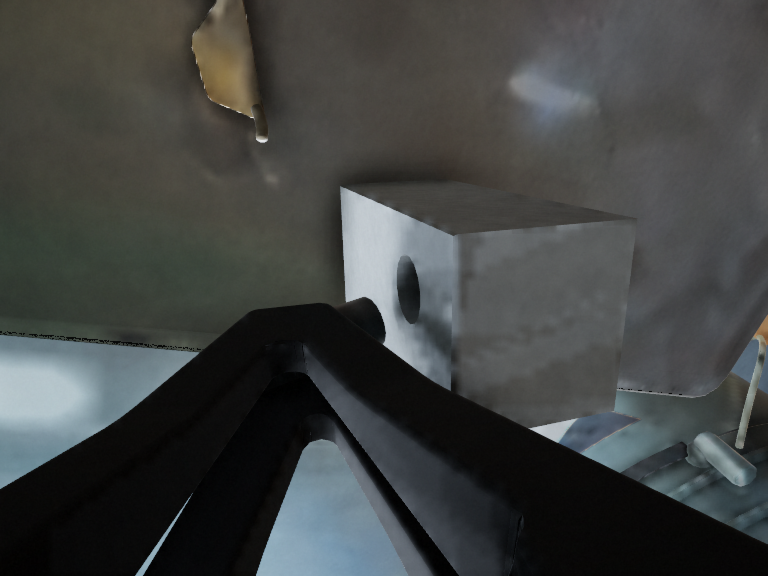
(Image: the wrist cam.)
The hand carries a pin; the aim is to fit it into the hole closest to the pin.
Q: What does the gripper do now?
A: Tilt the pin's back end 10.9° toward the top of the picture and 9.7° further from the camera, pivoting on its leading end. Shift the pin 4.9 mm toward the top of the picture and 7.5 mm nearer to the camera. Then push it straight in.

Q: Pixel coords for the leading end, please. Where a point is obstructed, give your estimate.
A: (373, 320)

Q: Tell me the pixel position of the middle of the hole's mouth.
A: (407, 289)

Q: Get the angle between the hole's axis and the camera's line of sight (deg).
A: 71.6

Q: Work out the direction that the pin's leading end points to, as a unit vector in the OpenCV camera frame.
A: [0.86, -0.28, 0.43]

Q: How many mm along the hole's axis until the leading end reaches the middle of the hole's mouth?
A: 4.9 mm

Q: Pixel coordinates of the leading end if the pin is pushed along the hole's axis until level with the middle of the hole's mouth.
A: (398, 317)
